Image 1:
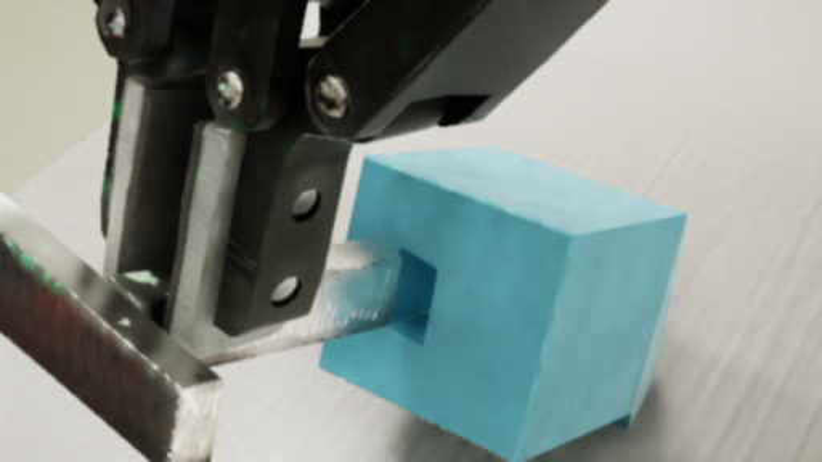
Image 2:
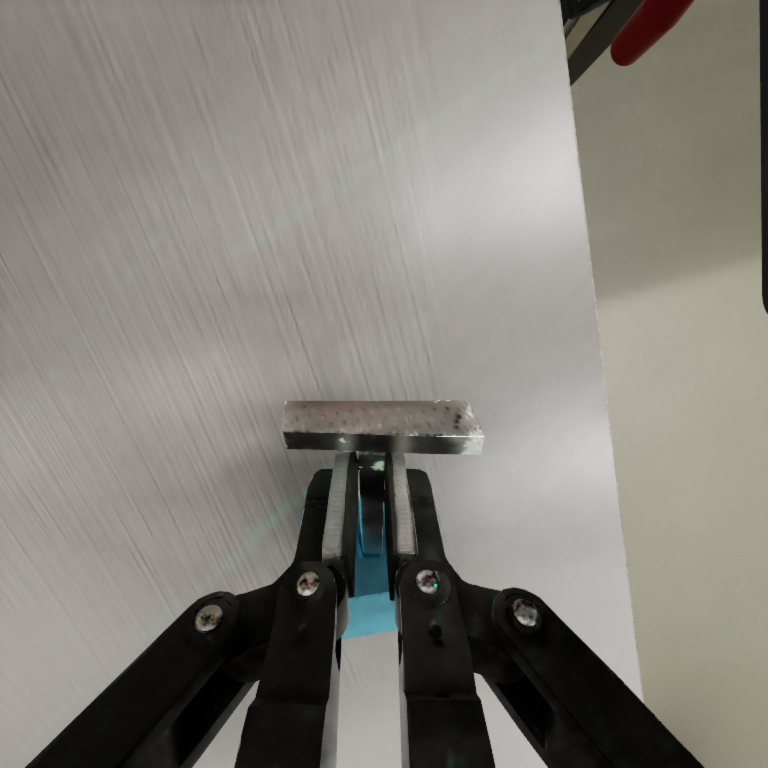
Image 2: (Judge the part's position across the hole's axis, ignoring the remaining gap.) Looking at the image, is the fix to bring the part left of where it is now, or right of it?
The fix is to bring it left.
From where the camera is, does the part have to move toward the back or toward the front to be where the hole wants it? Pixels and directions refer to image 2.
back
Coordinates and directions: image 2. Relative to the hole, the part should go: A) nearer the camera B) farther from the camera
B
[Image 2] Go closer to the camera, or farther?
Farther.
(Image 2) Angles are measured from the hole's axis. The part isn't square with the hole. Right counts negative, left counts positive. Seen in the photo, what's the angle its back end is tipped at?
-6°
